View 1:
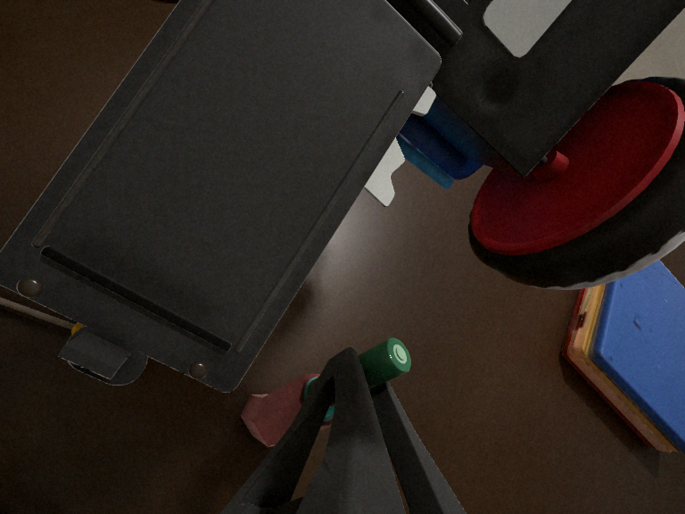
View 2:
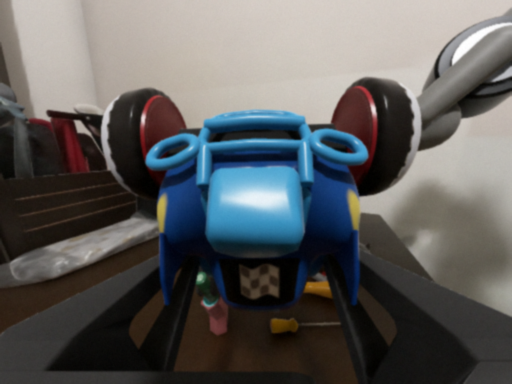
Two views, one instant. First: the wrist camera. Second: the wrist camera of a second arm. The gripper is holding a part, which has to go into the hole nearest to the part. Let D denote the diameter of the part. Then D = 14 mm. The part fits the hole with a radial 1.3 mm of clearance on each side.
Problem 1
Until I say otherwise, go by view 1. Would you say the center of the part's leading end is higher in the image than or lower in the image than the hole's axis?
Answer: Higher
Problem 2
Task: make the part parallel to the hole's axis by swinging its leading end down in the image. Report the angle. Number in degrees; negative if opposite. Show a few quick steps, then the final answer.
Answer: Leading end at (318, 394)
50 mm back along its center line: (401, 353)
If it were straight, that would be at (401, 354)
The difference has a component of 1.1 px up in the image
At about 2.73 px/mm, that's 1.1 / 2.73 = 0.4 mm
Its tail end leans asin(0.4 / 50) = 0° that way
Answer: 0
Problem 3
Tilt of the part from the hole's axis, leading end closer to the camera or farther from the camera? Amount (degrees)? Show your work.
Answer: If it were straight, the part would be seen about 43° from end-on
It's seen about 44° from end-on
Its tail end leans 44 - 43 = 1° farther from the camera, so its leading end points closer to the camera
Answer: Closer, 1°
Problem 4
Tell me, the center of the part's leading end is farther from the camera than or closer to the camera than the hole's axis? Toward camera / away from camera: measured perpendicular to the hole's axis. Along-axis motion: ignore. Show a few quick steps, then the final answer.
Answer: View 1: leading end at (318, 394), hole at (321, 398)
View 2: leading end at (213, 296), hole at (210, 297)
Let g be the gap along the axis, d the offset away from view 1's camera, and s the offset downward in view 1
s ≈ -2.0 mm
In view 1 it looks -0.6 mm out along the axis: 0.69 g + 0.72 d + 0.01 s = -0.6
In view 2 it looks 2.8 mm across the axis (right is positive): -1.0 d - 0.01 s = 2.8
Solving: g = 2.1 mm, d = -2.8 mm
Answer: Closer
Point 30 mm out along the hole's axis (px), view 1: (366, 376)
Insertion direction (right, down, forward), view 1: [-0.67, 0.52, 0.53]
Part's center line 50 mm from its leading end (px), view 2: (199, 277)
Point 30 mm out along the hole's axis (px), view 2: (203, 286)
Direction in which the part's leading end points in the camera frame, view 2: [0.14, 0.77, 0.62]
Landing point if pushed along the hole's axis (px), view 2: (213, 297)
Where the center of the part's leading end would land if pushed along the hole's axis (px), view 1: (315, 396)
